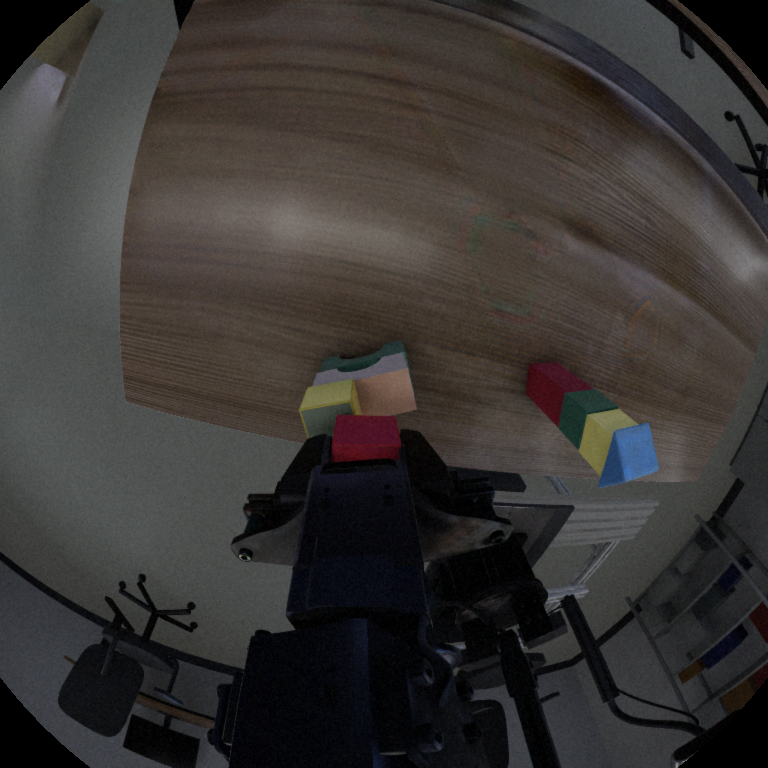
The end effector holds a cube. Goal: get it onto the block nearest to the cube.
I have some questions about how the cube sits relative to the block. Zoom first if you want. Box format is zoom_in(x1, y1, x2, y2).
zoom_in(240, 320, 460, 540)
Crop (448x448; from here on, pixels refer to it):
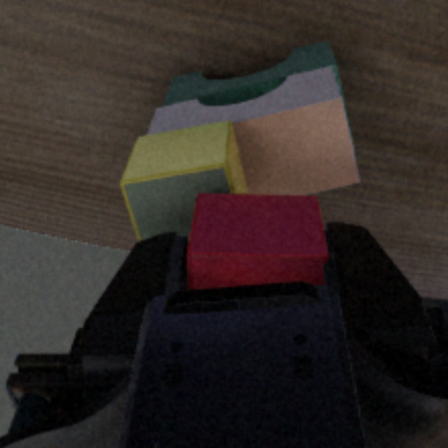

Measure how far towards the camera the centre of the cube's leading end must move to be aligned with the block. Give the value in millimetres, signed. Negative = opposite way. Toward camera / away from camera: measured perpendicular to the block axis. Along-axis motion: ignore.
1.1

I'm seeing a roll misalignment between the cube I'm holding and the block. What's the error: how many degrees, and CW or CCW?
12.6° CW

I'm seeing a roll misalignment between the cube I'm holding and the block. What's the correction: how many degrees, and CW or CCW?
12.6° CCW

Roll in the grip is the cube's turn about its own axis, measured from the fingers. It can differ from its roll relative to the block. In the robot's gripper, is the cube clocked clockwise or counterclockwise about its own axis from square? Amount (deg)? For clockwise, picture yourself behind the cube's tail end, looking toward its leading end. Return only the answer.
Clockwise, 6.4°

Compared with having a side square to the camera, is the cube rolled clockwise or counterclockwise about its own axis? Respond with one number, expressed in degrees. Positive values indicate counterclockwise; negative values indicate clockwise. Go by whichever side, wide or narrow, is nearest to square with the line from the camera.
-1.5

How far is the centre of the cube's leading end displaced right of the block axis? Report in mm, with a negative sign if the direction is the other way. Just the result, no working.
18.8
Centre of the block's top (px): (185, 222)
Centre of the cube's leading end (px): (256, 241)
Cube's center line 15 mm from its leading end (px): (256, 273)
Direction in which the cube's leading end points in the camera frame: [-0.05, -0.36, 0.93]
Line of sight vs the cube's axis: 30.6°
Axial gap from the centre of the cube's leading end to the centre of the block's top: 5.2 mm
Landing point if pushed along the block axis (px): (256, 231)
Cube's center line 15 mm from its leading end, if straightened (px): (256, 274)
